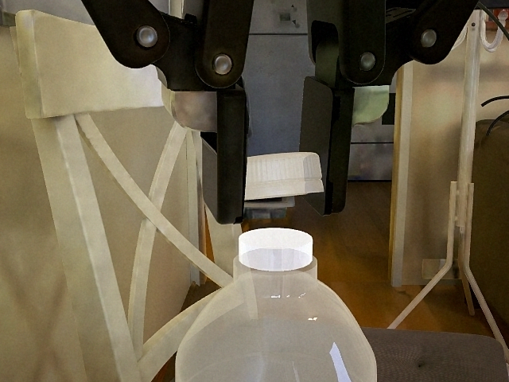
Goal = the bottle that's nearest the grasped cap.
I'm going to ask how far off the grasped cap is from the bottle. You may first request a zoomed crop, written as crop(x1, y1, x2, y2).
crop(230, 170, 370, 310)
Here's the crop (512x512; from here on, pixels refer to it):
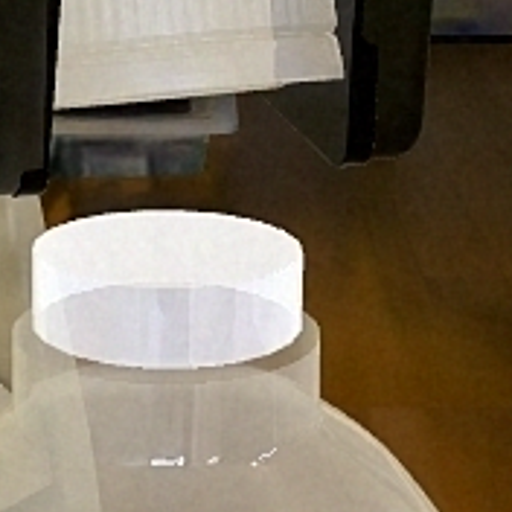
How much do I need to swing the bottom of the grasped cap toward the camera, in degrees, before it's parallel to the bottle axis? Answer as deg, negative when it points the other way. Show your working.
If it were straight, the grasped cap would be seen about 78° from end-on
It's seen about 91° from end-on
Its upper end leans 91 - 78 = 13° away from the camera, so its bottom points toward the camera
=> -13
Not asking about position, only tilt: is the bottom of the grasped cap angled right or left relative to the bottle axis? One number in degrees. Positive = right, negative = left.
6
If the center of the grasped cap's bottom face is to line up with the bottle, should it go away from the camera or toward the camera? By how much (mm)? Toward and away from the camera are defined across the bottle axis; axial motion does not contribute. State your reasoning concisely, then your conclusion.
Bottom at [171, 96], bottle at [167, 245]
Gap along the axis ≈ 12.4 mm
Pushed straight on, it lands at [170, 246]
Its miss has a component of 0.6 px toward the camera
Scale that way ≈ 3.52 px/mm
Offset = 0.6 / 3.52 = 0.2 mm
=> away, 0.2 mm
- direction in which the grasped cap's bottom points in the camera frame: [0.09, 1.00, -0.03]
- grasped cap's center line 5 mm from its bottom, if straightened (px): [171, 34]
